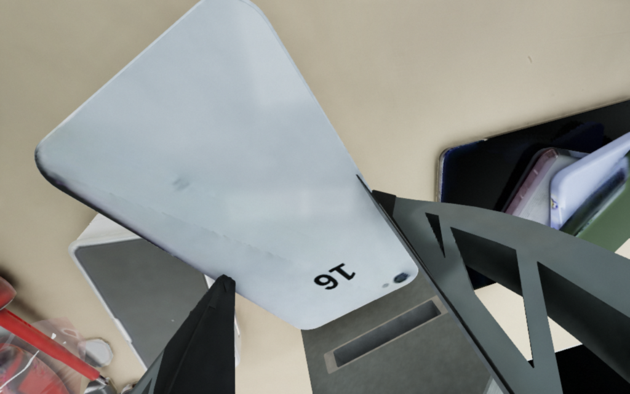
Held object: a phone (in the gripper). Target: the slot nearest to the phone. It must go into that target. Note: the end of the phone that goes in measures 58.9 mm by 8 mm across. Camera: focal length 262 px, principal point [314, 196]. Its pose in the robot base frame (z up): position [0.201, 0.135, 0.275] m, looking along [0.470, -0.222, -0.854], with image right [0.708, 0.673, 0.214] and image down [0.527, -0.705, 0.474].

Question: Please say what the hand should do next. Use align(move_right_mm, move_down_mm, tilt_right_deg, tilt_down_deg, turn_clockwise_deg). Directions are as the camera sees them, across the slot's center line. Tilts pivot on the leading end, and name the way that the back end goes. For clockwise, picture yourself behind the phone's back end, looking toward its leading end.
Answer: align(1.2, -1.1, 5, -7, -6)
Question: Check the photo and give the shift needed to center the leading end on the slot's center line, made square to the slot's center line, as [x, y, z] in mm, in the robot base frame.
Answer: [0.5, 1.4, -0.8]
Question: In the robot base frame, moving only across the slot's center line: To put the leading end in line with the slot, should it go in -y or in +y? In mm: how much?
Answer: +y, 1.4 mm
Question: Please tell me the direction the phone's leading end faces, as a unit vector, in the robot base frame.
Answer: [0.97, -0.22, -0.11]
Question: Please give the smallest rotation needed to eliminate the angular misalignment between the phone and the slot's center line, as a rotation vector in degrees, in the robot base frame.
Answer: [-2, -6, -7]
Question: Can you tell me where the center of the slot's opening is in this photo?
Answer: [385, 333]
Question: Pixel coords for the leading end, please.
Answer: [358, 298]
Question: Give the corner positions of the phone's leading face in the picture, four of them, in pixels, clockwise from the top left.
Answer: [309, 314], [406, 265], [415, 281], [312, 330]
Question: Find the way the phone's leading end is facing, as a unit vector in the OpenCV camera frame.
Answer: [0.51, 0.62, 0.59]
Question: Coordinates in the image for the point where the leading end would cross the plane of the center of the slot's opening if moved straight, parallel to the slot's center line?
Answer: [383, 335]
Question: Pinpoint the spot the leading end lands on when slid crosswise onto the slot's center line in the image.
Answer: [360, 295]
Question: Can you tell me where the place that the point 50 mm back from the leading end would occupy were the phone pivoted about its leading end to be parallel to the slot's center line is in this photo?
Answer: [307, 222]
